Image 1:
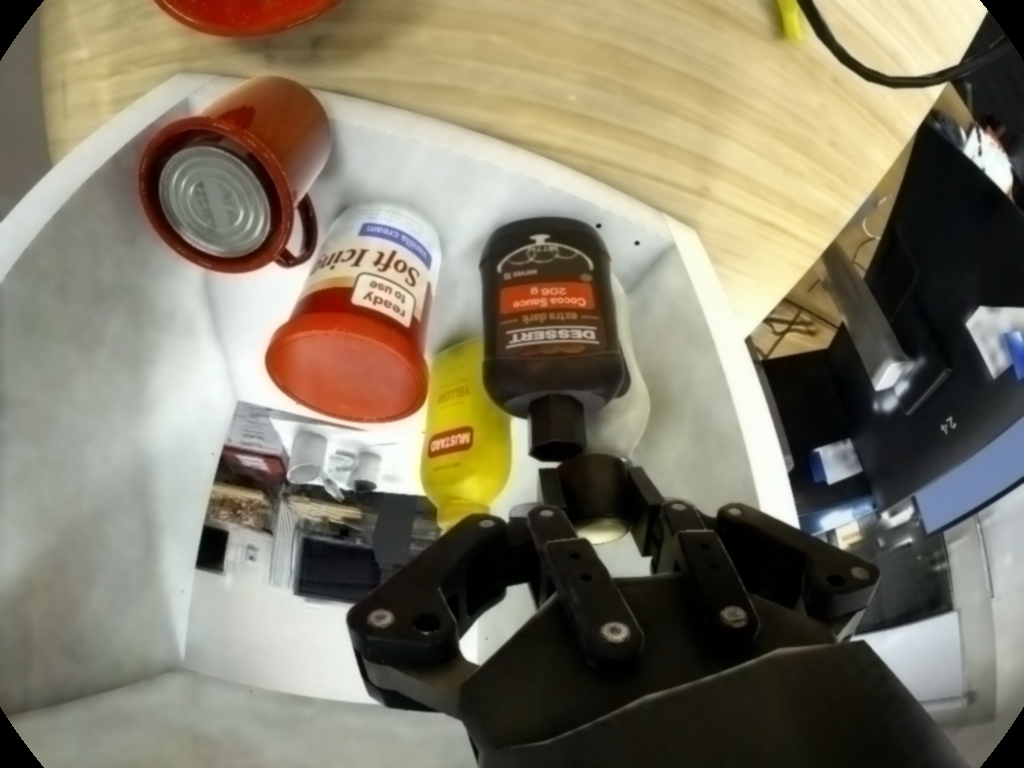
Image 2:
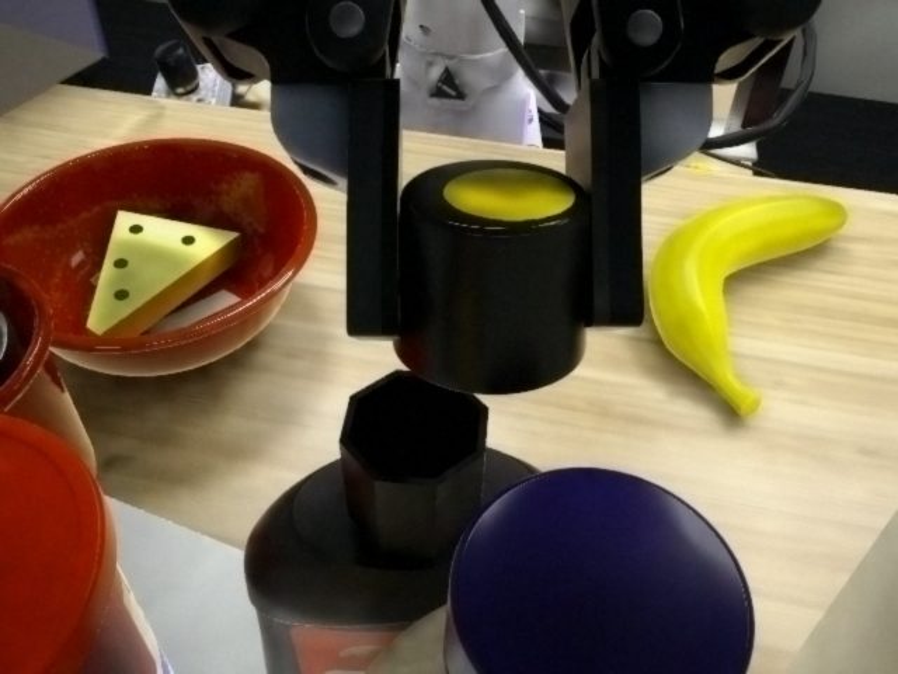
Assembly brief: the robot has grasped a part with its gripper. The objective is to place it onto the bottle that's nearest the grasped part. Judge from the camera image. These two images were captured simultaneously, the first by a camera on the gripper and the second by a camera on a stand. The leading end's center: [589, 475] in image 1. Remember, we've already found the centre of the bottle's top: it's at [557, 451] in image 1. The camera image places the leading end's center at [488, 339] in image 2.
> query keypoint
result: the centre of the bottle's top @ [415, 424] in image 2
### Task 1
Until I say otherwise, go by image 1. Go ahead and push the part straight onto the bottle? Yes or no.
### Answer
No. Tilt the part's back end 12.8° further from the camera, pivoting on its leading end. Move the part 13.2 mm to the left and 4.8 mm further from the camera. Then push it straight on.
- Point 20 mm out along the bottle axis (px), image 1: [559, 494]
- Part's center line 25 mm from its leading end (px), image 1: [596, 529]
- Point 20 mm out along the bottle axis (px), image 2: [413, 342]
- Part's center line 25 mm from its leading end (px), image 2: [494, 198]
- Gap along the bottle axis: 13.9 mm
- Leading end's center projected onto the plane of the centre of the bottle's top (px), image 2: [485, 394]
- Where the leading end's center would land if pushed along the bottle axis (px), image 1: [587, 445]
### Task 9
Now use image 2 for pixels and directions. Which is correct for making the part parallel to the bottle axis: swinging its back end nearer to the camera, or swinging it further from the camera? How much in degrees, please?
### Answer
Nearer, 12.9°
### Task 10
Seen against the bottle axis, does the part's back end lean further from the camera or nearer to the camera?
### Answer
Further
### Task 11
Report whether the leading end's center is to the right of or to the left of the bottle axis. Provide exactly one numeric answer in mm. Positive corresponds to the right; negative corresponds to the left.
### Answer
12.0
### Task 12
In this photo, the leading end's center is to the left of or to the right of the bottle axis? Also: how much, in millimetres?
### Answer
Right, 12.0 mm
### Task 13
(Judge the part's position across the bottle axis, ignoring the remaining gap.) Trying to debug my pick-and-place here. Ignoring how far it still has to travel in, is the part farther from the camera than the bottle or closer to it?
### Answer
Farther
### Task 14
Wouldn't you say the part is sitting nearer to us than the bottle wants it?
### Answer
No
